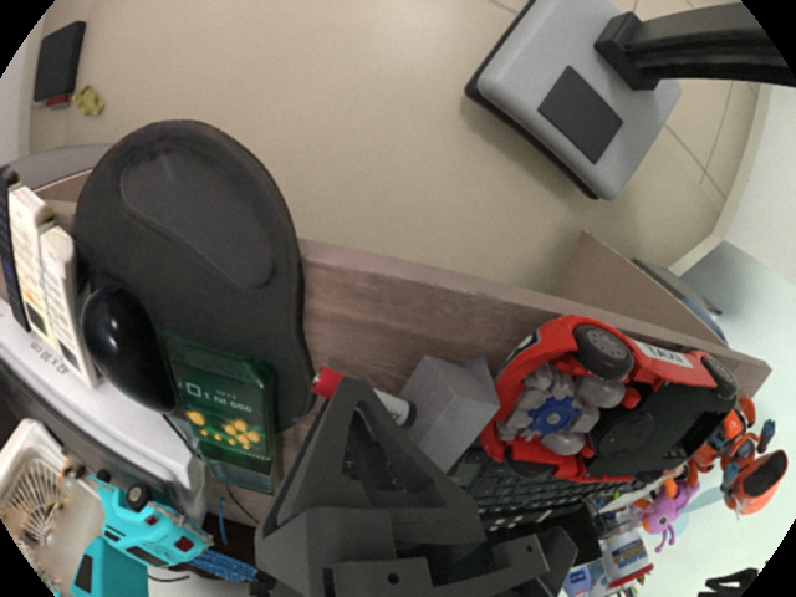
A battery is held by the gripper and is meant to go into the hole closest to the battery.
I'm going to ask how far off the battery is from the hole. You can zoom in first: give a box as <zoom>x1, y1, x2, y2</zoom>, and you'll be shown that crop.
<zoom>300, 340, 430, 470</zoom>
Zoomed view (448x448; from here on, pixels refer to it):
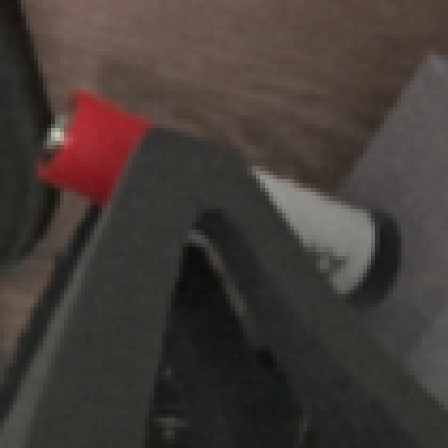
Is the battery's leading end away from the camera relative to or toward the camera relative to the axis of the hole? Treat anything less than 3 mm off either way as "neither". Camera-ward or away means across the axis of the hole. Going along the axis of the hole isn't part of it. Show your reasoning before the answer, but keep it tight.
Leading end at [351, 256], hole at [368, 259]
Gap along the axis ≈ 3.5 mm
Pushed straight in, it lands at [370, 259]
Its miss has a component of 1.2 px toward the camera
Scale that way ≈ 3.78 px/mm
Offset = 1.2 / 3.78 = 0.3 mm
Final answer: neither
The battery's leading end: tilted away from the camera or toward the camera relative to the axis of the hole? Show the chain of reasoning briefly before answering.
If it were straight, the battery would be seen about 55° from end-on
It's seen about 63° from end-on
Its tail end leans 63 - 55 = 8° away from the camera, so its leading end points toward the camera
Final answer: Toward
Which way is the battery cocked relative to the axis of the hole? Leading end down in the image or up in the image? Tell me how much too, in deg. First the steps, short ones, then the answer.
Leading end at [351, 256]
50 mm back along its center line: [49, 129]
If it were straight, that would be at [44, 180]
The difference has a component of 52.2 px up in the image
At about 7.32 px/mm, that's 52.2 / 7.32 = 7.1 mm
Its tail end leans asin(7.1 / 50) = 8° that way, so its leading end points down in the image
Final answer: 8° down
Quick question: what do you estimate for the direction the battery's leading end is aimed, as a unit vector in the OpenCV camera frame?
[0.83, 0.47, 0.30]
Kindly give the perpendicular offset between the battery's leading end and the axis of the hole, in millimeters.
0.3
